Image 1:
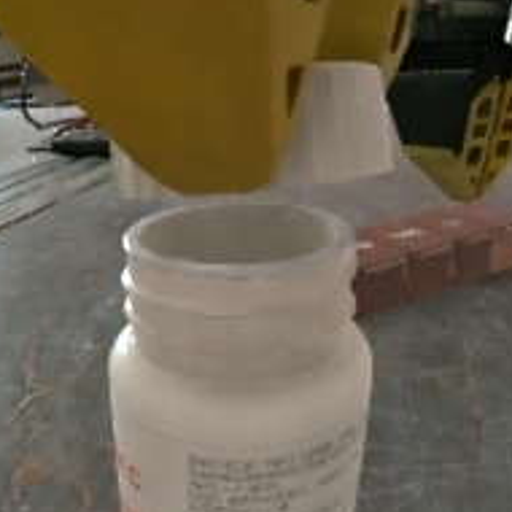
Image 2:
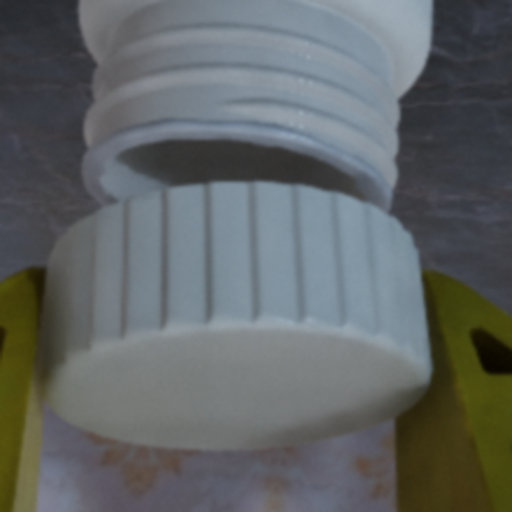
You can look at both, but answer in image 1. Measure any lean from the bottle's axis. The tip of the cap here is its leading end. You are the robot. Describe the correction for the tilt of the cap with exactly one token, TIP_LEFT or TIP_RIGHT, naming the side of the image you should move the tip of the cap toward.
TIP_LEFT

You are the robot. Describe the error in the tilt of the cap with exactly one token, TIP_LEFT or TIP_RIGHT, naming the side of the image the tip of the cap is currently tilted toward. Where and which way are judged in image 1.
TIP_RIGHT

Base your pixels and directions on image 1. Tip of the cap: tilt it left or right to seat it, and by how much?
Left by 4°

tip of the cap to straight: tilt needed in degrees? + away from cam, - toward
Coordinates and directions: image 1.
+9°

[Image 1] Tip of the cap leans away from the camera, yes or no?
No

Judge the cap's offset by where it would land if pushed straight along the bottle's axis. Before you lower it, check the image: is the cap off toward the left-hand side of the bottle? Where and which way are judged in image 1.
No

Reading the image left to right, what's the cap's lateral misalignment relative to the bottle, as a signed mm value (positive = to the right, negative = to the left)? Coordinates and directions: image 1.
+2.8 mm
